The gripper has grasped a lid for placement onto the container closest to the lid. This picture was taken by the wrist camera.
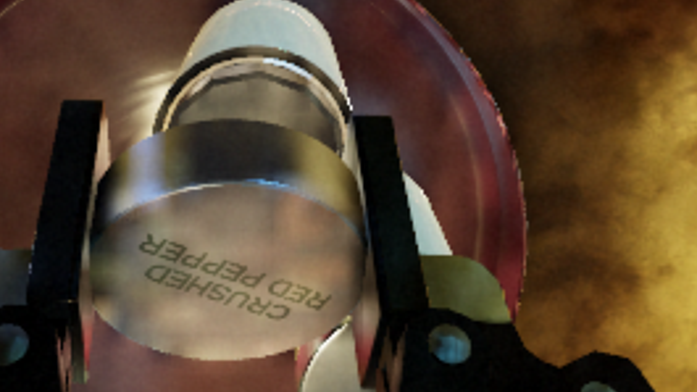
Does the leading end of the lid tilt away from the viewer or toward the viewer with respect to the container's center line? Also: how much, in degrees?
Toward, 27°

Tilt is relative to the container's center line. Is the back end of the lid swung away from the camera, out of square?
Yes

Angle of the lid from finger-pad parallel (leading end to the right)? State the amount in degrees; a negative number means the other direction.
0

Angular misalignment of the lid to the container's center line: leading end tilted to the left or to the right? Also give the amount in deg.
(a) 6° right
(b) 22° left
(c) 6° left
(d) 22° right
c
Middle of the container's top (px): x=253, y=163
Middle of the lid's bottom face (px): x=228, y=216
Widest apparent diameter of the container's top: 190 px
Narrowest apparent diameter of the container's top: 180 px
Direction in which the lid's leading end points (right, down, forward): [-0.06, -0.61, 0.79]
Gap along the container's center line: 31.4 mm
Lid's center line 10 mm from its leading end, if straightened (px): x=224, y=241
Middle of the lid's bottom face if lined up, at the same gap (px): x=247, y=226
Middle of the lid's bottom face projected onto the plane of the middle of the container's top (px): x=238, y=154
